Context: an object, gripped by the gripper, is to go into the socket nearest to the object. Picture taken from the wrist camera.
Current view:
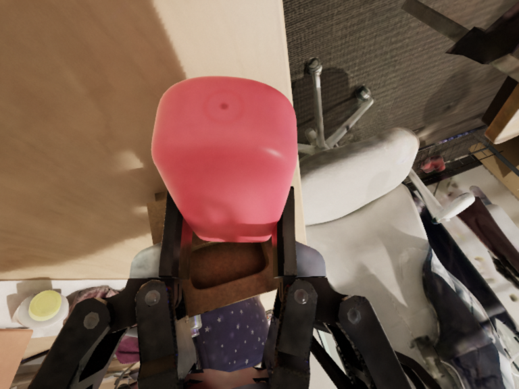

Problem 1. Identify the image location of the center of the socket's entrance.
(227, 259)

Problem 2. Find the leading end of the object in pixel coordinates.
(234, 224)

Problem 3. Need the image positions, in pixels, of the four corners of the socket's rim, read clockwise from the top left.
(182, 249), (259, 228), (271, 269), (191, 293)

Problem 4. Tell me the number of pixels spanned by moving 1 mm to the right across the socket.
1.8

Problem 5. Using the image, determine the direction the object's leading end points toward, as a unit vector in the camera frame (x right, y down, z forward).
[-0.07, 0.33, 0.94]

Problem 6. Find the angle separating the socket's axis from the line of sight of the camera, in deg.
5.9

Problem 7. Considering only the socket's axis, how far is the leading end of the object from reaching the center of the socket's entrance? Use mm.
Unclear when looking along the axis: about 0 to 9 mm. A side view would help.

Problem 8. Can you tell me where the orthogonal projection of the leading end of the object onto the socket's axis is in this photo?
(227, 258)

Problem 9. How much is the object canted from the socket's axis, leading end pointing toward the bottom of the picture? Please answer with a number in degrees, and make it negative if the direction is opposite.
-1.1

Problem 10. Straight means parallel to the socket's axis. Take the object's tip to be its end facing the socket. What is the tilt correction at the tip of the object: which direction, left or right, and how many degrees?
Left, 3.1°

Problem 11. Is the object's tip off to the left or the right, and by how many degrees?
The right, 3.1°

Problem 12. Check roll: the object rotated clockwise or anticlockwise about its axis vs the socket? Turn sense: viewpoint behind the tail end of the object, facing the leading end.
clockwise

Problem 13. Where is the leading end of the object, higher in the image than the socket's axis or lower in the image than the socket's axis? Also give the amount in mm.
19 mm higher

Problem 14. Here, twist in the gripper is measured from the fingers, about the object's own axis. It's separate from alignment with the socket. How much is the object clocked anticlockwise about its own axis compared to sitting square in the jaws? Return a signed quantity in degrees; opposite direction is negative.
-1.1
